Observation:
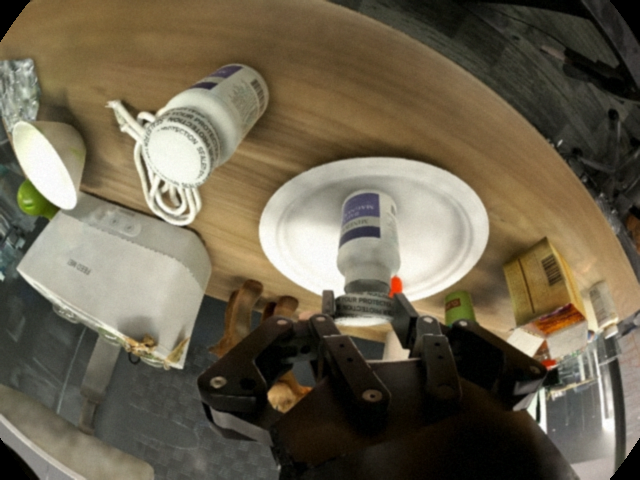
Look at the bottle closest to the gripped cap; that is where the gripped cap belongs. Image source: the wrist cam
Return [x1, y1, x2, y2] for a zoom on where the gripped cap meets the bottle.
[300, 260, 400, 360]
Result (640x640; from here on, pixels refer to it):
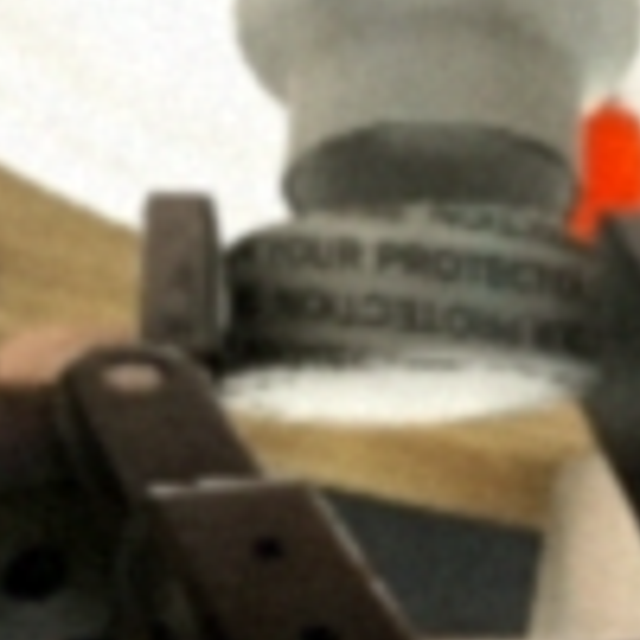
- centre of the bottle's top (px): (432, 198)
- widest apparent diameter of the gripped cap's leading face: 378 px
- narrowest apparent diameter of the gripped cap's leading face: 95 px
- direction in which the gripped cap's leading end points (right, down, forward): [0.03, -0.89, 0.46]
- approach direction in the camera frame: [0.13, -0.77, 0.62]
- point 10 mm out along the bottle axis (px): (428, 284)
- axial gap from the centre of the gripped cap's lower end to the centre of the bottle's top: 7 mm
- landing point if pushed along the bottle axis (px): (405, 195)
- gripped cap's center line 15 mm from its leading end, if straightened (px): (394, 386)

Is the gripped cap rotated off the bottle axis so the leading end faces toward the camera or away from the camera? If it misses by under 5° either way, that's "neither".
toward

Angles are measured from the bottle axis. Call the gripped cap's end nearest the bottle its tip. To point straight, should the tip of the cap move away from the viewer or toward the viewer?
away

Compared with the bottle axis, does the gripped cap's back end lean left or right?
right

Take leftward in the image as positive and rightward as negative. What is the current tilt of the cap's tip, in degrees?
4°
